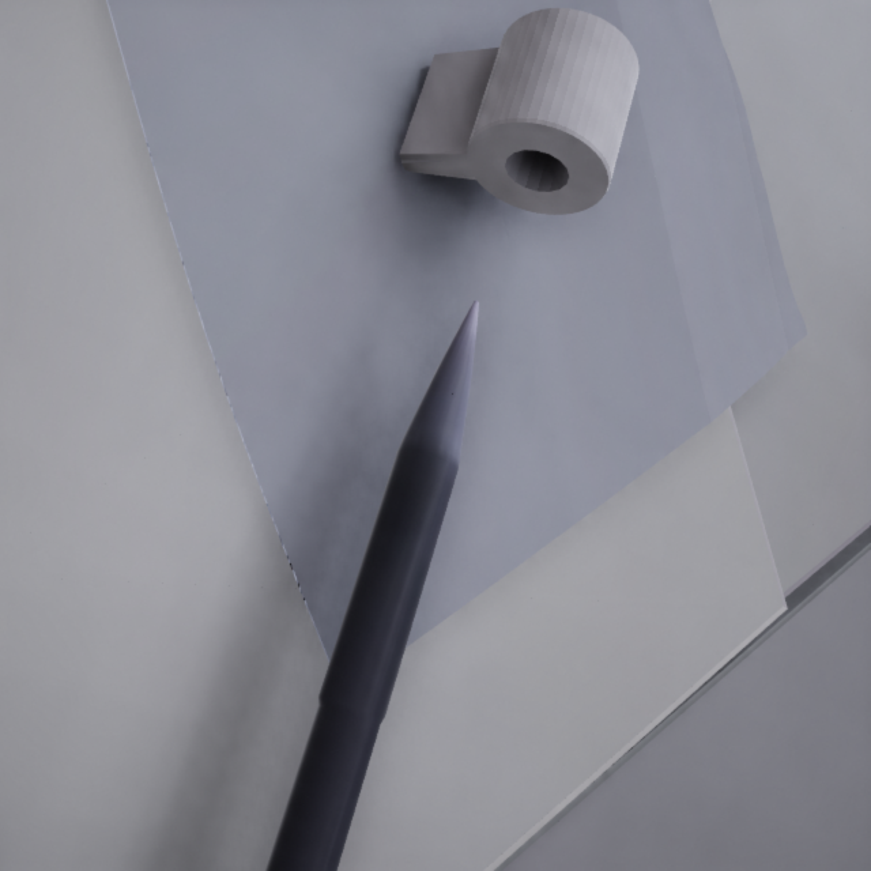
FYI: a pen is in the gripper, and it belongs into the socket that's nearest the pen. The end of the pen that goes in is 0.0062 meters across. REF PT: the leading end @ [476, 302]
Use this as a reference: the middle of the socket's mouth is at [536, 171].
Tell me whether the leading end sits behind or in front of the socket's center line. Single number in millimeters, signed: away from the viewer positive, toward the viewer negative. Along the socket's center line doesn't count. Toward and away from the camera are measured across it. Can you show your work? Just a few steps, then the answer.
Leading end at [476, 302], socket at [536, 171]
Gap along the axis ≈ 22.0 mm
Pushed straight in, it lands at [513, 179]
Its miss has a component of 14.6 px away from the viewer
Scale that way ≈ 3.87 px/mm
Offset = 14.6 / 3.87 = 3.8 mm
Final answer: +3.8
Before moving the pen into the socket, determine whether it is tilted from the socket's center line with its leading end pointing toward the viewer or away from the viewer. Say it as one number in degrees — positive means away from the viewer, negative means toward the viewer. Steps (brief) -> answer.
Leading end at [476, 302]
50 mm back along its center line: [377, 630]
If it were straight, that would be at [377, 631]
The difference has a component of 0.3 px toward the viewer
At about 0.82 px/mm, that's 0.3 / 0.82 = 0.4 mm
Its back end leans asin(0.4 / 50) = 0° that way
Final answer: 0
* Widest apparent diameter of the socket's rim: 65 px
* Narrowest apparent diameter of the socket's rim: 39 px
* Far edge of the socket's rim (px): [531, 189]
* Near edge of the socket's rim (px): [543, 151]
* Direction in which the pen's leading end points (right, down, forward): [0.27, -0.91, 0.32]
